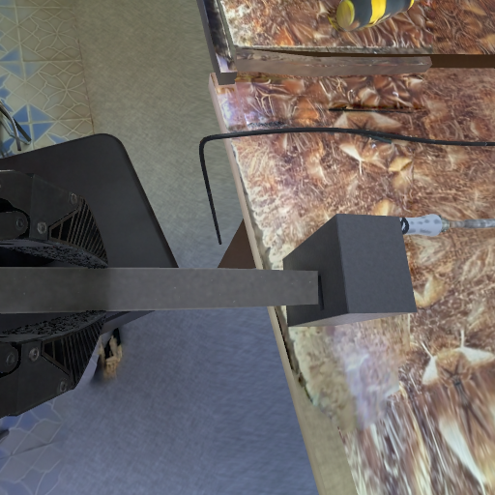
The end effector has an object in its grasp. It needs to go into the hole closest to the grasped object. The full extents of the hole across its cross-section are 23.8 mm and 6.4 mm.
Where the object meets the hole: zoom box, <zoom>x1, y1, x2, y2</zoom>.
<zoom>200, 220, 350, 370</zoom>
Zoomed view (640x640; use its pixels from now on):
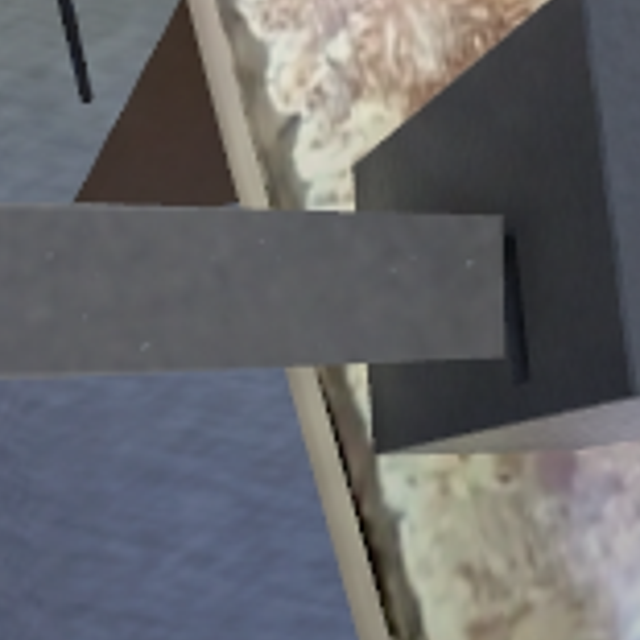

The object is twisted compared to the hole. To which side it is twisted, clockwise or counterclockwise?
Clockwise

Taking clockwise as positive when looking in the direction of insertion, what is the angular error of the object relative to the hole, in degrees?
12°
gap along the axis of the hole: 3.1 mm
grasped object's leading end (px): [496, 285]
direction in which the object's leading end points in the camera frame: [0.98, 0.01, 0.21]

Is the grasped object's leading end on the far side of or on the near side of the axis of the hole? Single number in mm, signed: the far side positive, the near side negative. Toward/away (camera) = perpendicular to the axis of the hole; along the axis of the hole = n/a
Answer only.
-0.6

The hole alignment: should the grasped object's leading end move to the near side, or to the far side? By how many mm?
0.6 mm to the far side
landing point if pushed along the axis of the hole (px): [514, 285]
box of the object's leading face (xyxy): [488, 215, 505, 357]
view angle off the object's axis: 66 degrees

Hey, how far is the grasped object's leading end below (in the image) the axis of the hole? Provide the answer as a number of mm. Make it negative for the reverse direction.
-3.3
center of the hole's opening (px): [513, 306]
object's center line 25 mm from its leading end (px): [342, 287]
